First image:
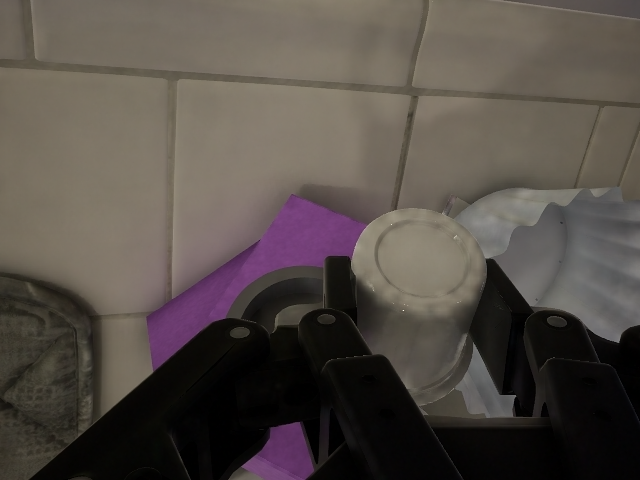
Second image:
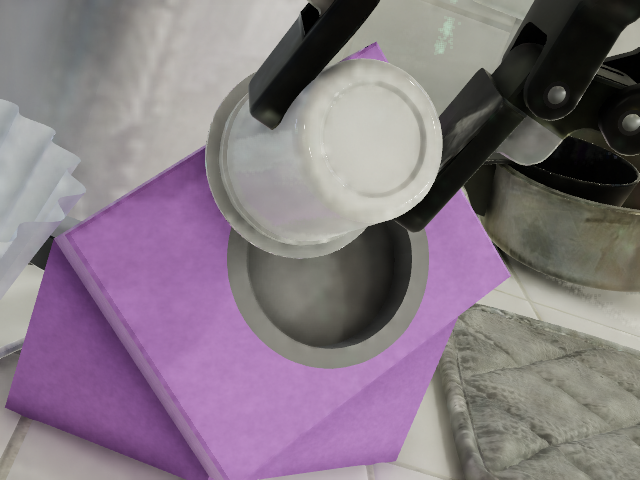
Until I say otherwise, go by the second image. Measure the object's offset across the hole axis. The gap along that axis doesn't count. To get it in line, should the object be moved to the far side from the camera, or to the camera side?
To the far side from the camera, 13.9 mm.
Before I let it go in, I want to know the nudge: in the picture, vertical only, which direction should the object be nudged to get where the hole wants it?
Down
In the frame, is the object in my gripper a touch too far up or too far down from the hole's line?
up
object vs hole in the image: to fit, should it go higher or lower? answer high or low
low
